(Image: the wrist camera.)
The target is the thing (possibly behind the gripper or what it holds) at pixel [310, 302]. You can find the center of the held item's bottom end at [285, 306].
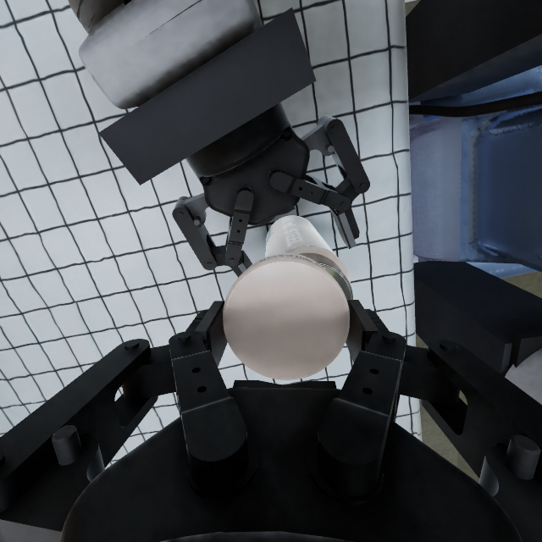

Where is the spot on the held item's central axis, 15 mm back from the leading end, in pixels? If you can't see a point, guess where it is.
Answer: [285, 314]
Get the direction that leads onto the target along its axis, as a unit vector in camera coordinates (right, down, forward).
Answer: [0.00, -0.34, 0.94]
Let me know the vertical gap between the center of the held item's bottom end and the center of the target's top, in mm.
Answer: 15.7
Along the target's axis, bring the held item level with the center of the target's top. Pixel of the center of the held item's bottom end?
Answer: [284, 295]
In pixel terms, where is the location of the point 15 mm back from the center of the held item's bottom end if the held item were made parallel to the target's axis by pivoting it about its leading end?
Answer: [287, 319]
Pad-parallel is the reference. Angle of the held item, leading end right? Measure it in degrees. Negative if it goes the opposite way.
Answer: 0
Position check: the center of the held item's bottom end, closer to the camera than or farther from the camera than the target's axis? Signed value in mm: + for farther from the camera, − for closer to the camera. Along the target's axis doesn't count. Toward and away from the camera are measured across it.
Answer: -8.6
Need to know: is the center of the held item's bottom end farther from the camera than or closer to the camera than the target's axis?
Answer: closer
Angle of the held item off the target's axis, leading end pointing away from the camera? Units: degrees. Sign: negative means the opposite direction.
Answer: 12
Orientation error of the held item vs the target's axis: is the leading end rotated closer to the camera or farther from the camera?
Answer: farther
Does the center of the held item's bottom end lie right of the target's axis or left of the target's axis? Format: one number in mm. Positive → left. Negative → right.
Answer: 15.3
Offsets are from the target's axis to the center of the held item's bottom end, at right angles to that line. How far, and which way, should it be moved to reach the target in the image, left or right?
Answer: 15.3 mm right
